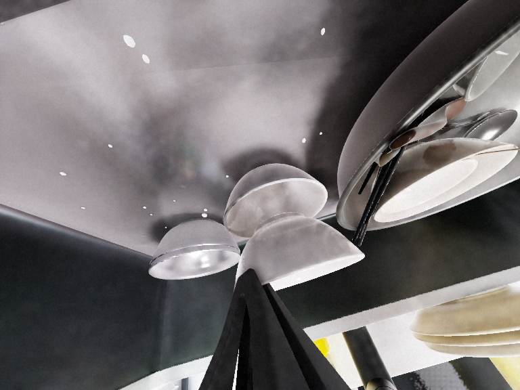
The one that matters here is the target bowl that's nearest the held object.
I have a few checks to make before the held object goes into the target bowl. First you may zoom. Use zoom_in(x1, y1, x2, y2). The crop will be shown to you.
zoom_in(180, 130, 390, 340)
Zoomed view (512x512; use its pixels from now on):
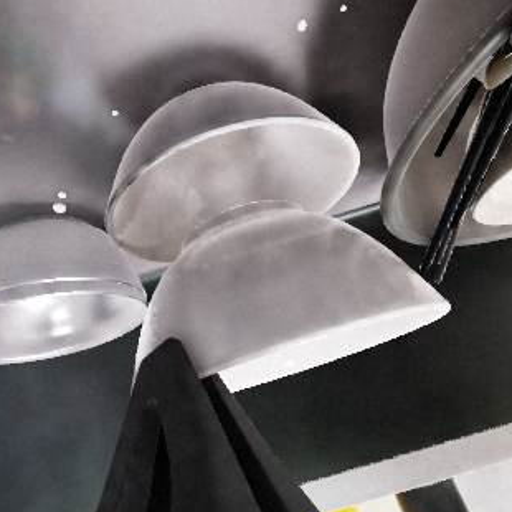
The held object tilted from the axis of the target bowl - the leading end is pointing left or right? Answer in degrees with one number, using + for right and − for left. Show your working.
Leading end at (241, 231)
50 mm back along its center line: (285, 355)
If it were straight, that would be at (283, 355)
The difference has a component of 2.4 px right
At about 2.79 px/mm, that's 2.4 / 2.79 = 0.9 mm
Its tail end leans asin(0.9 / 50) = 1° that way, so its leading end points left
Answer: -1
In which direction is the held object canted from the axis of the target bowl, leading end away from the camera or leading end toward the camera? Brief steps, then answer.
If it were straight, the held object would be seen about 67° from end-on
It's seen about 69° from end-on
Its tail end leans 69 - 67 = 2° away from the camera, so its leading end points toward the camera
Answer: toward
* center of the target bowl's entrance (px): (235, 207)
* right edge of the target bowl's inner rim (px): (354, 168)
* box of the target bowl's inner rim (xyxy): [112, 125, 354, 261]
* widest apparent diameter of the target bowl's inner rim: 252 px
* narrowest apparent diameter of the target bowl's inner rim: 118 px
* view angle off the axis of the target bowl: 63°
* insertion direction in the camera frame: [-0.23, -0.79, 0.57]
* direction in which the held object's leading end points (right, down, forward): [-0.26, -0.80, 0.54]
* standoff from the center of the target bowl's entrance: 11.8 mm
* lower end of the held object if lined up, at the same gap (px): (243, 230)
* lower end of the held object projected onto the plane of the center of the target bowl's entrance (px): (233, 207)
